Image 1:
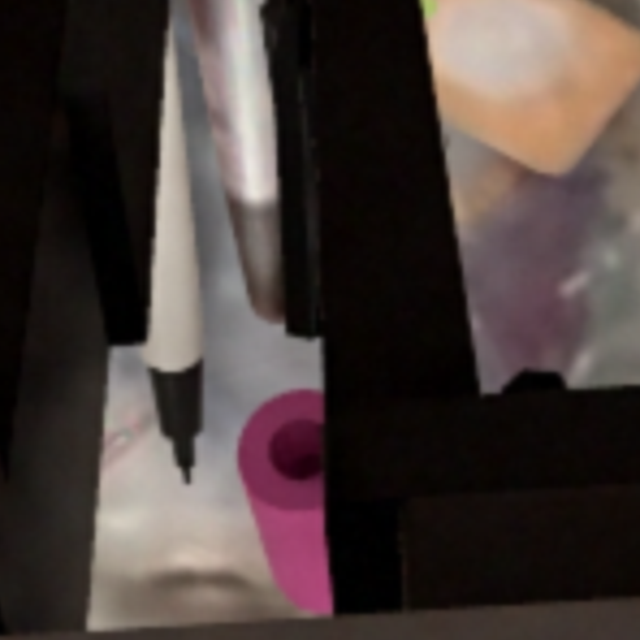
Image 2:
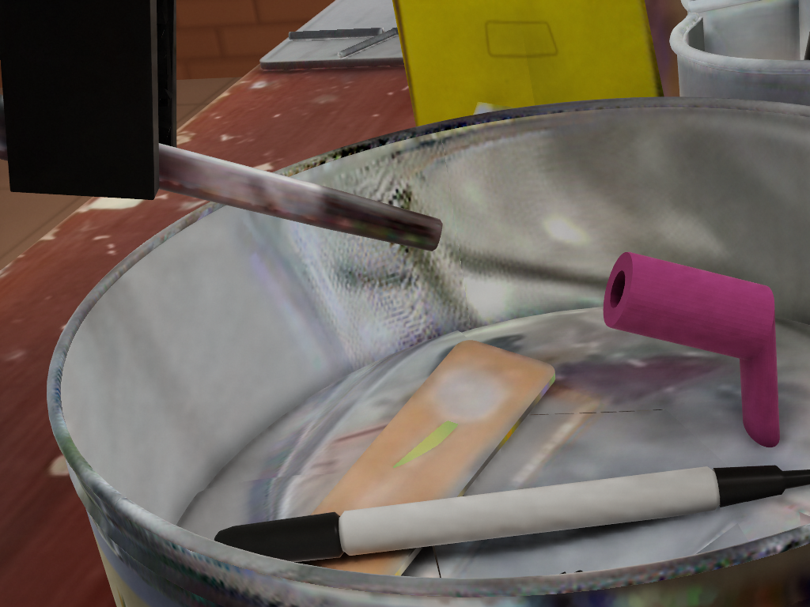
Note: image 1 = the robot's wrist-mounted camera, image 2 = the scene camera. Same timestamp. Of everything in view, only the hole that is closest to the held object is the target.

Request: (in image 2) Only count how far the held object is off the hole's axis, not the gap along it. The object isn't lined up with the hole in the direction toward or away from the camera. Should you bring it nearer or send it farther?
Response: Nearer
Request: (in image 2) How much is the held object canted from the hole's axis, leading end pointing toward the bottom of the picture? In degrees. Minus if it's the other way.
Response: +0.4
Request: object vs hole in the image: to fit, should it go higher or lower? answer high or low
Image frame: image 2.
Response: low
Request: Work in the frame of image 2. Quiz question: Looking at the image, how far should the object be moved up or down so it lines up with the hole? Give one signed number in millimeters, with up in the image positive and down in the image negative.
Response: -2.1 mm
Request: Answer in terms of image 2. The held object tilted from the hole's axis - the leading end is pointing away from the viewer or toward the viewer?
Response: toward
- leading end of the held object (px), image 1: (280, 299)
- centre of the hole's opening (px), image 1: (300, 449)
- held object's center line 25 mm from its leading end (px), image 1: (262, 177)
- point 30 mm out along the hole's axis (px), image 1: (270, 336)
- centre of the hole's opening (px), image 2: (617, 289)
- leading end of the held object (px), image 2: (439, 235)
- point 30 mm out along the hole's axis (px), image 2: (486, 257)
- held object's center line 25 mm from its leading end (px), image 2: (325, 207)
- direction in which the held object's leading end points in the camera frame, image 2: [0.97, 0.23, 0.11]
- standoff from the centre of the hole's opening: 40.8 mm
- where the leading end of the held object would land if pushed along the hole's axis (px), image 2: (617, 279)
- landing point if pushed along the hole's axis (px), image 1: (320, 457)
